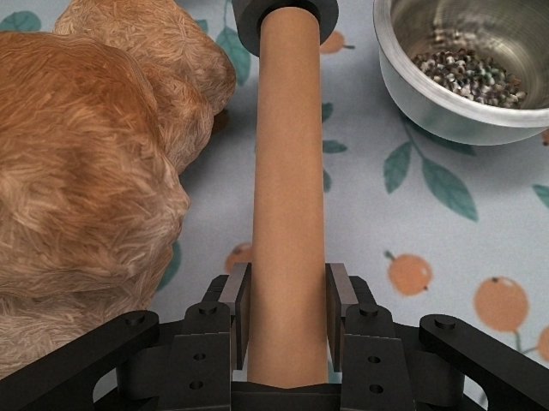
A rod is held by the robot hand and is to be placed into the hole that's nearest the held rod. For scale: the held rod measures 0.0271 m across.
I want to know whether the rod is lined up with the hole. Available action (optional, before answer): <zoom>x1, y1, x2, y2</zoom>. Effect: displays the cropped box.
<zoom>200, 0, 470, 270</zoom>
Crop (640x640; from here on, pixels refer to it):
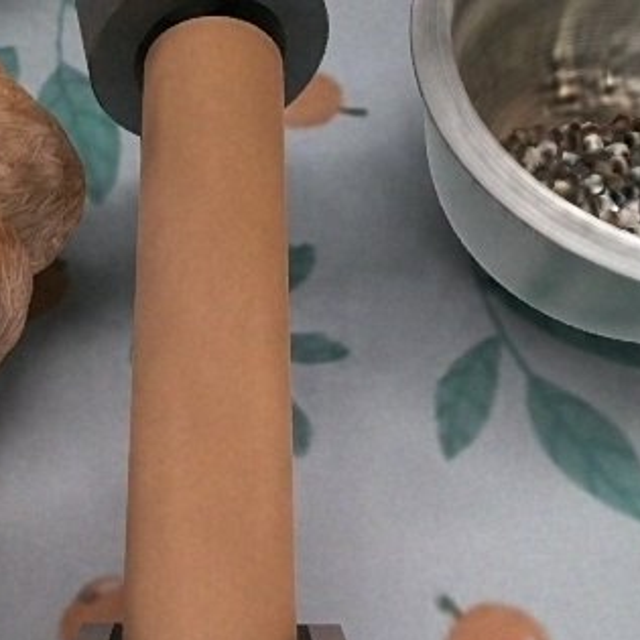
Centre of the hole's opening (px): (210, 60)
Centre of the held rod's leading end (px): (213, 67)
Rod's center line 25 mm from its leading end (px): (212, 172)
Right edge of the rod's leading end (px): (282, 57)
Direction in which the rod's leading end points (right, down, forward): [0.02, -0.93, 0.36]
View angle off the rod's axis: 46°
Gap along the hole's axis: 4.6 mm
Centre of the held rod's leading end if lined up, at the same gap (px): (214, 78)
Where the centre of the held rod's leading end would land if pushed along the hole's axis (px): (208, 50)

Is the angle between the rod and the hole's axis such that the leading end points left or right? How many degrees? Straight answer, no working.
11° right

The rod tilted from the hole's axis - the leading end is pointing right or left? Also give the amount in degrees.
11° right

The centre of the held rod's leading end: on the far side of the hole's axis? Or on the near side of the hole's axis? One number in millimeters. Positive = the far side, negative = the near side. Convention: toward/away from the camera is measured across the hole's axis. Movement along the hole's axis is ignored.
-2.7

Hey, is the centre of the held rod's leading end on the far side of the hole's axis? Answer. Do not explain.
No
